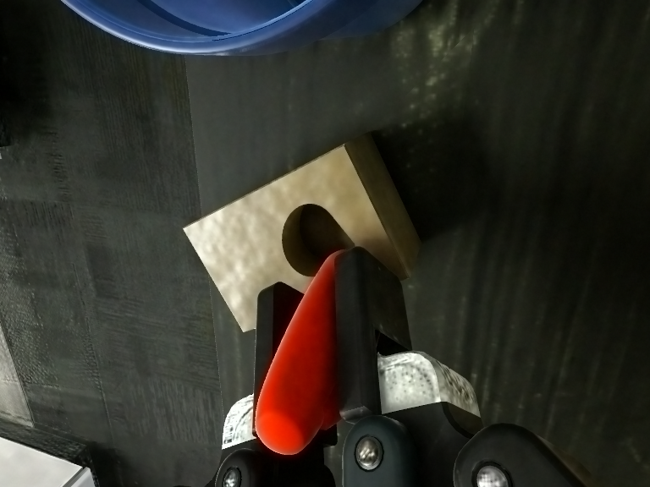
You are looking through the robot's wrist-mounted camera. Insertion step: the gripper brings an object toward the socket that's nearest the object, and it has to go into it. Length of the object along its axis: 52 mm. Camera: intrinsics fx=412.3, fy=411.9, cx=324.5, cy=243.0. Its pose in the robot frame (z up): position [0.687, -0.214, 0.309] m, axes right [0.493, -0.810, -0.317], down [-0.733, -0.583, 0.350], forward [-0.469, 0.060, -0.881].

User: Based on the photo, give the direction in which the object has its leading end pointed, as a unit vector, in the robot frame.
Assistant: [0.12, 0.09, -0.99]
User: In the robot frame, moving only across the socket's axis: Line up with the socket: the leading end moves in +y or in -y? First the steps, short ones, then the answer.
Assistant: Move right ≈ -13.4 mm, along [0.52, -0.85, 0.00]
Move down in the image ≈ -8.1 mm, along [-0.85, -0.52, 0.00]
y: -13.4 × -0.85 + -8.1 × -0.52 = 15.6 mm
=> +y
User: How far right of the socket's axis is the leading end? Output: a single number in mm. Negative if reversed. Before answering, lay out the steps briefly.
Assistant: Leading end at [353, 281], socket at [315, 243]
Gap along the axis ≈ 5.3 mm
Pushed straight in, it lands at [358, 273]
Its miss has a component of 43.6 px right
Scale that way ≈ 3.26 px/mm
Offset = 43.6 / 3.26 = 13.4 mm
=> 13.4
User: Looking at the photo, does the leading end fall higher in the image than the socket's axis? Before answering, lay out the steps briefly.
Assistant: Leading end at [353, 281], socket at [315, 243]
Gap along the axis ≈ 5.3 mm
Pushed straight in, it lands at [358, 273]
Its miss has a component of 25.1 px down in the image
Scale that way ≈ 3.09 px/mm
Offset = 25.1 / 3.09 = 8.1 mm
=> no
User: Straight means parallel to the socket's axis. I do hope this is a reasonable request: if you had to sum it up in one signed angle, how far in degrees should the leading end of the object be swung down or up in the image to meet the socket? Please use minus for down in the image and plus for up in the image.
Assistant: -9°
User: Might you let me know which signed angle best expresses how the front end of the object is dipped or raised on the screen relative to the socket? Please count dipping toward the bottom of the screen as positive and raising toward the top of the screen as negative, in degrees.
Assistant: -9°
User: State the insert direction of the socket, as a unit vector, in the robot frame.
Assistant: [0.00, 0.00, -1.00]
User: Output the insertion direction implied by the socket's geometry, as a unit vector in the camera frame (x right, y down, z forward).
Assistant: [0.32, -0.35, 0.88]
